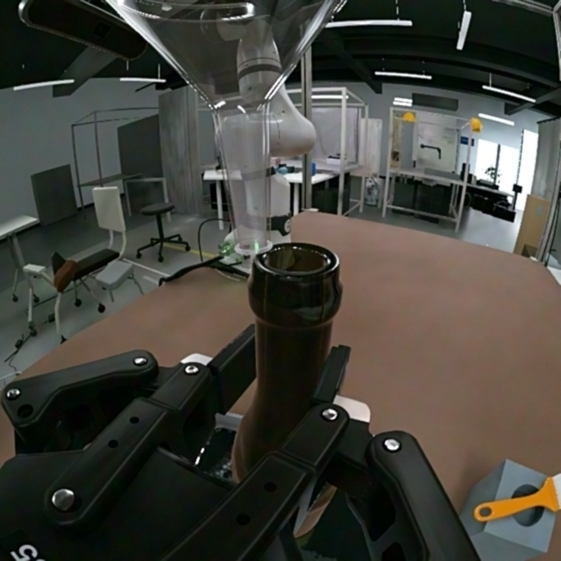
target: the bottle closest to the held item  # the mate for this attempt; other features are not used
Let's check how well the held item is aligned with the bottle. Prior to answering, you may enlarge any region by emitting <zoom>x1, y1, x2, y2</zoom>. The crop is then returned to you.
<zoom>110, 110, 370, 370</zoom>
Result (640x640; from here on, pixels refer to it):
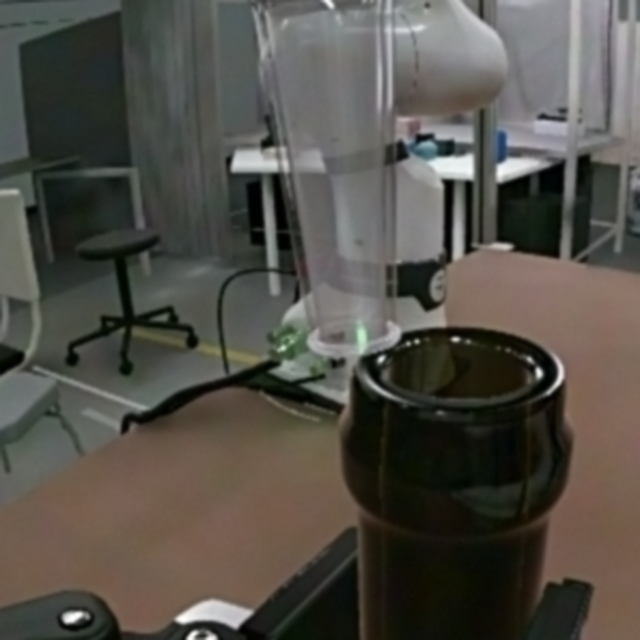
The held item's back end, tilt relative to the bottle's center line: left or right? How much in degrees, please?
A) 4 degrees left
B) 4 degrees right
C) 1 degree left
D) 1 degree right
A
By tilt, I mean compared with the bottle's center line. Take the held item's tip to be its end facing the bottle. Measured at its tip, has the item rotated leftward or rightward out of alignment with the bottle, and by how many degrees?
Rightward, 4°
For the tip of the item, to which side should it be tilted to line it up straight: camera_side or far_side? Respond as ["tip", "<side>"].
["tip", "far_side"]
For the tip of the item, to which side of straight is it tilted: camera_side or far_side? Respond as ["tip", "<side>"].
["tip", "camera_side"]
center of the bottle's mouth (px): [458, 364]
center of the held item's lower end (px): [354, 342]
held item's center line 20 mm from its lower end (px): [339, 189]
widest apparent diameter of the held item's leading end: 95 px
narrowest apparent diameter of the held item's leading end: 31 px
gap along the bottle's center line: 3.6 mm
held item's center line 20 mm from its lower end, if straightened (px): [348, 189]
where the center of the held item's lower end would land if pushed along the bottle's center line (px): [355, 367]
